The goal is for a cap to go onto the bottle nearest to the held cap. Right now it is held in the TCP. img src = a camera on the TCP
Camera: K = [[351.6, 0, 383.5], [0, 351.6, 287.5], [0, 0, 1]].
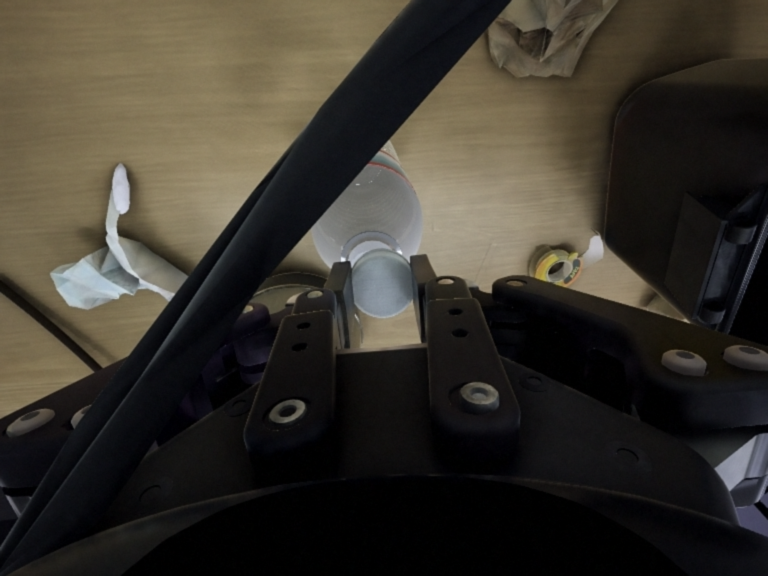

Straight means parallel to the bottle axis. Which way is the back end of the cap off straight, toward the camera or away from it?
Toward the camera, by 15°.
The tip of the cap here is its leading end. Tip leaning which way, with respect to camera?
Away from the camera.
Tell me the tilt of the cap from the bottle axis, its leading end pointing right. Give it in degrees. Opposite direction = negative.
2
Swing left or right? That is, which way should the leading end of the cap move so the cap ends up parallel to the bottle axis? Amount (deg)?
Left, 2°
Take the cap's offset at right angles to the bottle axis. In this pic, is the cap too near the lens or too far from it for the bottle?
Too far
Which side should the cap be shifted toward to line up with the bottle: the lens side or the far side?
the lens side
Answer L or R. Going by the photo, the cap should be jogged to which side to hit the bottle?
L
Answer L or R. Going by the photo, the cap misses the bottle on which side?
R
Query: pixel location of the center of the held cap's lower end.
[382, 279]
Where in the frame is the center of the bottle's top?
[373, 272]
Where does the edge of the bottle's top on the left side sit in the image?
[348, 275]
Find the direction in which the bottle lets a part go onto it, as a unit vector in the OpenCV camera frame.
[-0.09, -0.56, 0.82]
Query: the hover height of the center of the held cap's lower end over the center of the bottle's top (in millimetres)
5.3 mm
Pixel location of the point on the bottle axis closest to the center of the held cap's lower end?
[374, 278]
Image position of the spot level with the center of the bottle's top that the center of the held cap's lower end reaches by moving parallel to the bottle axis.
[381, 273]
